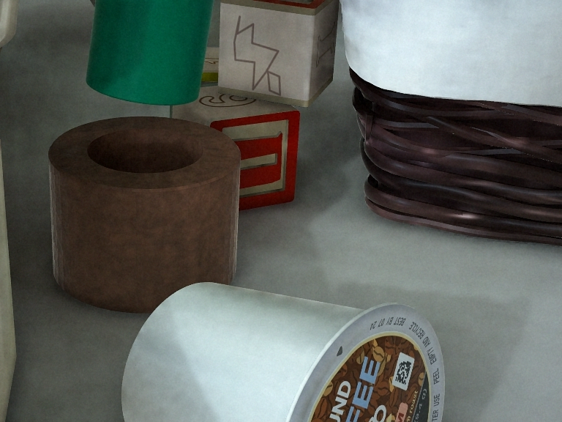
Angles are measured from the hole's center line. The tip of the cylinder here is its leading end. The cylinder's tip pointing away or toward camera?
toward
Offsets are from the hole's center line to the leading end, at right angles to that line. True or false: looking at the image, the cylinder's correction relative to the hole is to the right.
True
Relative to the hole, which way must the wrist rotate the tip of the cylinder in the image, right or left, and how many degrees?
Right, 7 degrees
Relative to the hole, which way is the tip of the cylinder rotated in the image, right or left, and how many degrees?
Left, 7 degrees
